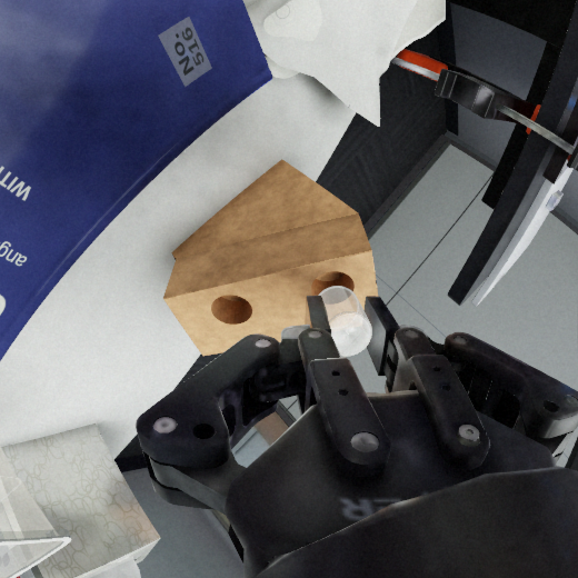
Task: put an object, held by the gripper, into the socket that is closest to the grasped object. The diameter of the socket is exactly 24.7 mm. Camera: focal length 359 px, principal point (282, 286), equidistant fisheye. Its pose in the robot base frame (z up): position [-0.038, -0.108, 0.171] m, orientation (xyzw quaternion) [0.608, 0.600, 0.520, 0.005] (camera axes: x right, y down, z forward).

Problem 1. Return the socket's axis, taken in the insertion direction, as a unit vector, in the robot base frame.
[0.00, 0.64, -0.77]

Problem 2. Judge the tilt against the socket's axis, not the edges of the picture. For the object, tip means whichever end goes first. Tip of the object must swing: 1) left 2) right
2

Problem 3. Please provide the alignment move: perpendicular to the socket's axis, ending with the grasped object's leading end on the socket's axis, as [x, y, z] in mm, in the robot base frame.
[2.1, 0.6, 0.5]

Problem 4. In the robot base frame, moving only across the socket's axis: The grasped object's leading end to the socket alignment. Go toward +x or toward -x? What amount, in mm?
+x, 2.1 mm

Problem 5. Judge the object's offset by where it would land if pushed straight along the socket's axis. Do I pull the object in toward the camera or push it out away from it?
Push it out away from the camera, 2.2 mm.

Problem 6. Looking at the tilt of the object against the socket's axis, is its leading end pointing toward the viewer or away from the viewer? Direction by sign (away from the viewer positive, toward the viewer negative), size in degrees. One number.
24

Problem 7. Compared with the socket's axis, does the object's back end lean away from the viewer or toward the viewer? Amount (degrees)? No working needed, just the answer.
Toward, 24 degrees
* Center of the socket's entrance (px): (332, 288)
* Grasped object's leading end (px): (336, 307)
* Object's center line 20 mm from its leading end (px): (342, 322)
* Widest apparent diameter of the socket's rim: 44 px
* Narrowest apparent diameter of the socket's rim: 32 px
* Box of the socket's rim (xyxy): [310, 271, 354, 304]
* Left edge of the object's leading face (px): (313, 312)
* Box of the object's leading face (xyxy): [313, 285, 358, 328]
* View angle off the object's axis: 22 degrees
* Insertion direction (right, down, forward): [-0.01, -0.66, 0.75]
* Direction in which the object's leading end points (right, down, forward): [-0.01, -0.29, 0.96]
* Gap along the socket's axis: 17.5 mm
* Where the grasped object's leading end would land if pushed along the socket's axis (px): (332, 285)
